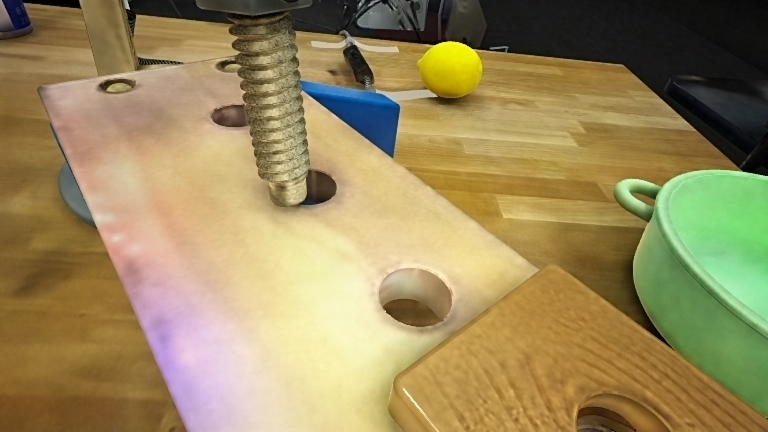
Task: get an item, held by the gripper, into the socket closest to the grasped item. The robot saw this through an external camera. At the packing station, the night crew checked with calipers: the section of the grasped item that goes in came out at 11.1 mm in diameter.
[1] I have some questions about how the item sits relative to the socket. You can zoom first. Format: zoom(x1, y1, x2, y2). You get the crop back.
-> zoom(150, 10, 470, 330)
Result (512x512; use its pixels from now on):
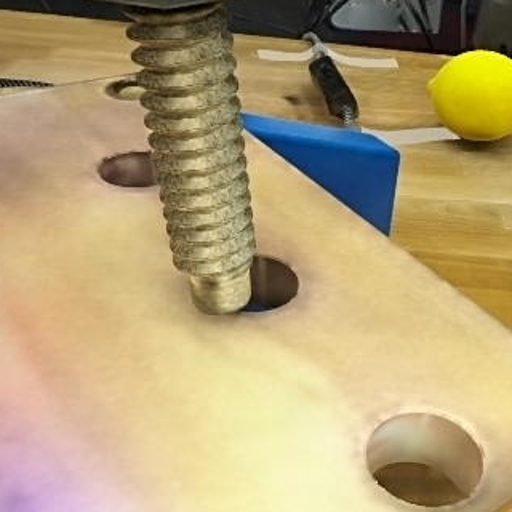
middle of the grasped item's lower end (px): [222, 299]
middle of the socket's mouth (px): [252, 281]
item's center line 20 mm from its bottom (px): [202, 173]
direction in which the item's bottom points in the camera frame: [-0.02, 0.77, 0.64]
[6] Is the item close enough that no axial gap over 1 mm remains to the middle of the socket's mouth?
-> yes
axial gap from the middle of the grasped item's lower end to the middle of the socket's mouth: 0.9 mm
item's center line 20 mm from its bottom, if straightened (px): [214, 175]
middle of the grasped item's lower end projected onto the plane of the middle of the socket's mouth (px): [222, 304]
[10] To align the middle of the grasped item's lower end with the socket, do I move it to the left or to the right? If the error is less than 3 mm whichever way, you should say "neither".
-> right
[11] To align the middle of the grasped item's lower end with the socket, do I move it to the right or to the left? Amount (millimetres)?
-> 4.5 mm right
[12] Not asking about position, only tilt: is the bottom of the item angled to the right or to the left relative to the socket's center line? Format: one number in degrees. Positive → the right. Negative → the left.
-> +4
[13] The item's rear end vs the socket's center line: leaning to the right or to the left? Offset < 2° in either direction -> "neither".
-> left
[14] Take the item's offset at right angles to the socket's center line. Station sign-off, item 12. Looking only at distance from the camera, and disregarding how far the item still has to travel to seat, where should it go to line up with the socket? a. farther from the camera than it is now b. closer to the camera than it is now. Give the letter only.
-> a
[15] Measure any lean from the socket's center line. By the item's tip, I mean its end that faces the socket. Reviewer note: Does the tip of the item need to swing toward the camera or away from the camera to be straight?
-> The tip needs to swing 2° away from the camera.
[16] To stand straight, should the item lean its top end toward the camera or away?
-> toward
